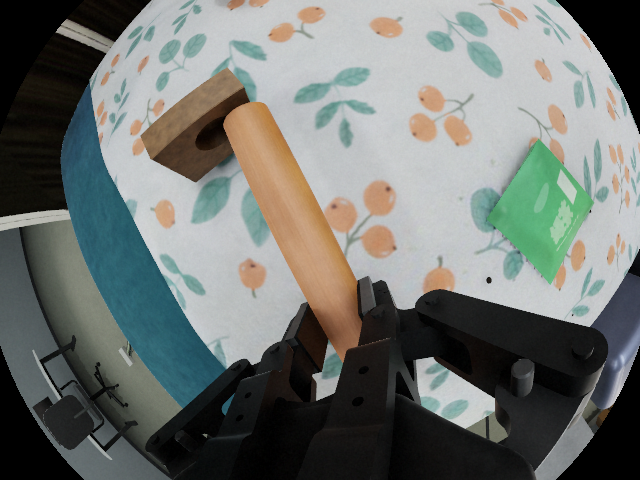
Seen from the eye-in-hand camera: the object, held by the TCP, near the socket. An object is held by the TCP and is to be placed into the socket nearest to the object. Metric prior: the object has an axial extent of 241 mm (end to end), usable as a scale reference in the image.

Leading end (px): (245, 116)
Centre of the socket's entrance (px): (216, 133)
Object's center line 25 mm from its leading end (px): (262, 152)
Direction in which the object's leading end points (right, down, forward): [-0.45, -0.89, -0.06]
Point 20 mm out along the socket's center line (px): (233, 158)
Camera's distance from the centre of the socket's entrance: 14.1 cm
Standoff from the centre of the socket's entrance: 4.8 mm
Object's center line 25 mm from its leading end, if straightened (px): (269, 147)
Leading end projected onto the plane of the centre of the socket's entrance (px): (241, 110)
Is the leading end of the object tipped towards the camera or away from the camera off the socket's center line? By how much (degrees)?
1.5° towards
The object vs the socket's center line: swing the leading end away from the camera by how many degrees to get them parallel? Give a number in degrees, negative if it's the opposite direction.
1.5
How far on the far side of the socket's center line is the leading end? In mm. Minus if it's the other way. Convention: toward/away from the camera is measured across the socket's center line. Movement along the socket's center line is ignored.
-3.9
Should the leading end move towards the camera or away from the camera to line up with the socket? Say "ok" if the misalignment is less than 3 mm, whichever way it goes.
Away
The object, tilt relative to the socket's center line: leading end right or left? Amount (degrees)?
9.8° right
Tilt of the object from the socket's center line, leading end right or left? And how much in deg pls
9.8° right
